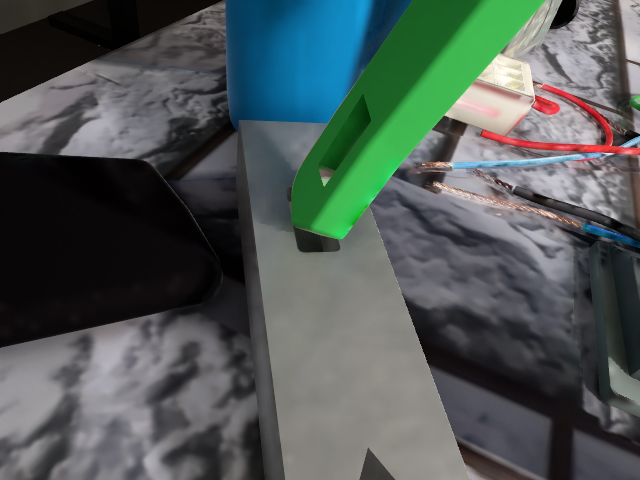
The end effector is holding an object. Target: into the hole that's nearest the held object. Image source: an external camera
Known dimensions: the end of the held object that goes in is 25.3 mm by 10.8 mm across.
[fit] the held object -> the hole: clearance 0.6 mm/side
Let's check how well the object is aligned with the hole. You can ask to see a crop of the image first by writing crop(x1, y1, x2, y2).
crop(200, 0, 580, 380)
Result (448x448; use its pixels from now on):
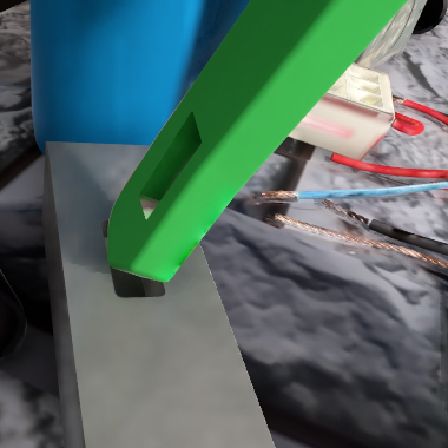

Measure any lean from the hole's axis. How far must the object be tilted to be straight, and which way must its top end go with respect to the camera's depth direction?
4.7 degrees, top end toward the camera

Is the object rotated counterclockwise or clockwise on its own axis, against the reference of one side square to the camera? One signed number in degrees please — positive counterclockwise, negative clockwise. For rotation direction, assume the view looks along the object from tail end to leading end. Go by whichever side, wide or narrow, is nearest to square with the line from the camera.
30.3

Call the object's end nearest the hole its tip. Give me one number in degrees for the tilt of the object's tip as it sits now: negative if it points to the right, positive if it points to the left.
+20.4°

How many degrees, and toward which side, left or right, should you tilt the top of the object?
20.4 degrees, left

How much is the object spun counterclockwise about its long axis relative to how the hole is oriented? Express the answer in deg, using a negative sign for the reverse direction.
-3.8

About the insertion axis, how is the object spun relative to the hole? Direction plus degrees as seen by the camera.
CW 3.8°

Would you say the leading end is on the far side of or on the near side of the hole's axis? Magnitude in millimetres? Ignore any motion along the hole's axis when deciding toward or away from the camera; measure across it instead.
near side, 4.0 mm
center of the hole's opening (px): [131, 256]
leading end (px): [124, 258]
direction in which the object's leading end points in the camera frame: [-0.51, 0.62, 0.60]
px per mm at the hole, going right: 4.1
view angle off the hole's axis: 46.8°
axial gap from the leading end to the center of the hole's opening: 2.6 mm
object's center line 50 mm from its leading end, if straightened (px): [166, 50]
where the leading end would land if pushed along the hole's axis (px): [122, 266]
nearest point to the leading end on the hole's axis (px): [133, 248]
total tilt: 20.9°
